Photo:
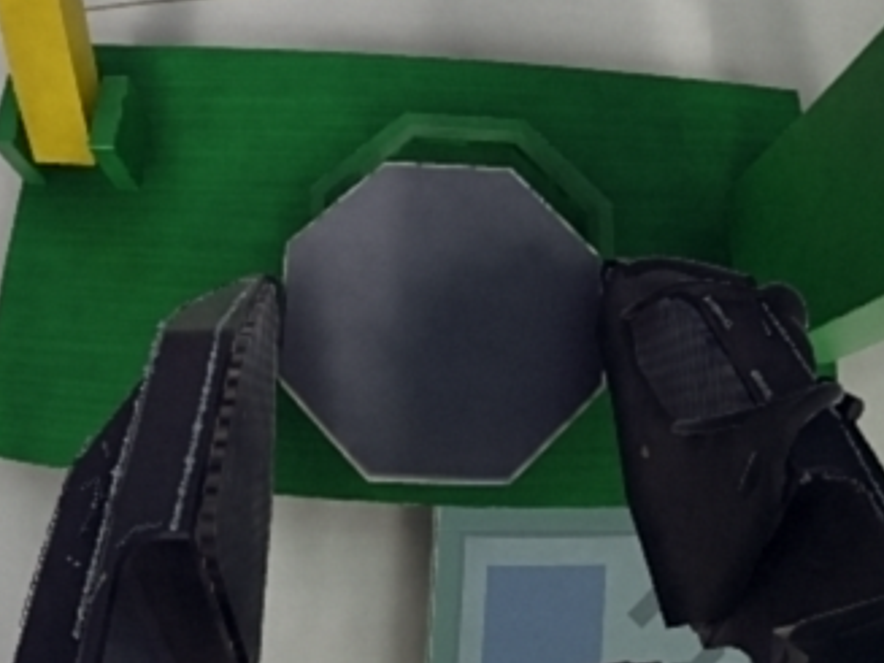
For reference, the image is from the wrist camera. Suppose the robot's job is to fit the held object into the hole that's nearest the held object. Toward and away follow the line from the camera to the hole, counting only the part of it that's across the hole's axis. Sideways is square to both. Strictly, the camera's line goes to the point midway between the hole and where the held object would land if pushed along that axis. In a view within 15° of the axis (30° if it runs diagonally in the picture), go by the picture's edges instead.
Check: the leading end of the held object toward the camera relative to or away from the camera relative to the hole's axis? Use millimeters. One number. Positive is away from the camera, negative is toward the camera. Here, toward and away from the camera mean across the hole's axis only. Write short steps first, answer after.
Leading end at (438, 333), hole at (462, 256)
Gap along the axis ≈ 13.9 mm
Pushed straight in, it lands at (430, 351)
Its miss has a component of 100.6 px toward the camera
Scale that way ≈ 5.78 px/mm
Offset = 100.6 / 5.78 = 17.4 mm
Final answer: -17.4
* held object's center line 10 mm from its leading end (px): (444, 317)
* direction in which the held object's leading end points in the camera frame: [0.00, 0.38, 0.93]
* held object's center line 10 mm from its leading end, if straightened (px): (444, 317)
